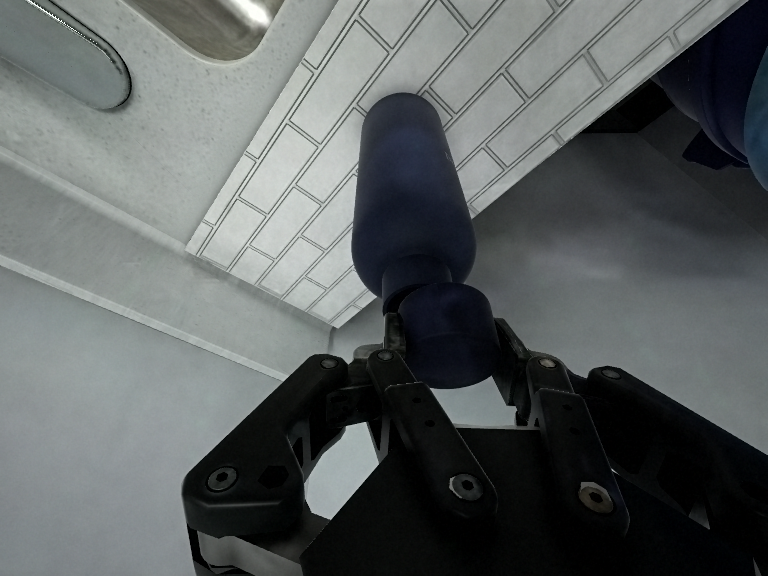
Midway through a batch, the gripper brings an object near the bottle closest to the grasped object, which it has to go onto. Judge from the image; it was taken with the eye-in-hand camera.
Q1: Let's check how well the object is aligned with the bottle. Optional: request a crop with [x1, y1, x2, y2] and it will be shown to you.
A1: [320, 200, 560, 440]
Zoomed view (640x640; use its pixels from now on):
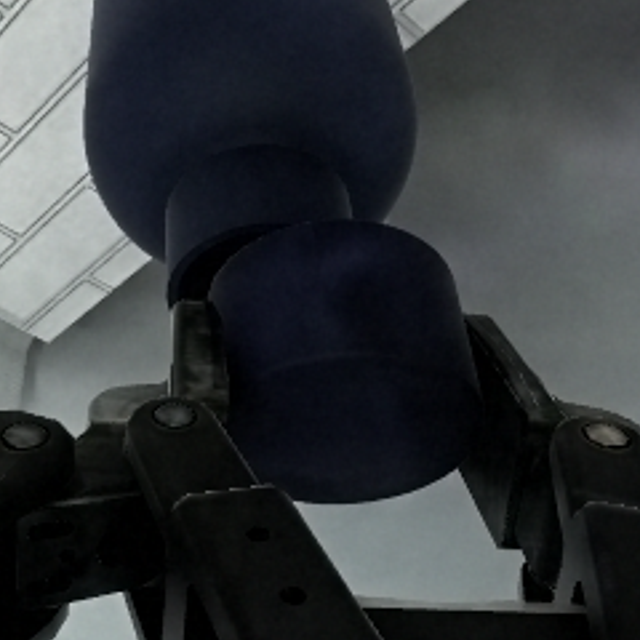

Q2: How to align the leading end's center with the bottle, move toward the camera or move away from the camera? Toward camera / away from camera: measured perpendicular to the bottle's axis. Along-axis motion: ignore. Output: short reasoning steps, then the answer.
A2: Leading end at (328, 302), bottle at (265, 294)
Gap along the axis ≈ 8.5 mm
Pushed straight on, it lands at (323, 266)
Its miss has a component of 20.7 px toward the camera
Scale that way ≈ 3.71 px/mm
Offset = 20.7 / 3.71 = 5.6 mm
=> Away

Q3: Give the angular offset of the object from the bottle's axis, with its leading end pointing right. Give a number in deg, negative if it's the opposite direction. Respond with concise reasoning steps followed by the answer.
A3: Leading end at (328, 302)
20 mm back along its center line: (340, 398)
If it were straight, that would be at (344, 396)
The difference has a component of 4.0 px left
At about 6.37 px/mm, that's 4.0 / 6.37 = 0.6 mm
Its tail end leans asin(0.6 / 20) = 2° that way, so its leading end points right
=> 2
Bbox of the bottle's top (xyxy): [167, 224, 364, 355]
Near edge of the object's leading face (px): (320, 216)
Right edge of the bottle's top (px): (366, 282)
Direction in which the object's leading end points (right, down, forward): [0.02, -0.72, 0.69]
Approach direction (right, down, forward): [-0.01, -0.70, 0.71]
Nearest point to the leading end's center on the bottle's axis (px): (269, 330)
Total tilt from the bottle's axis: 2°
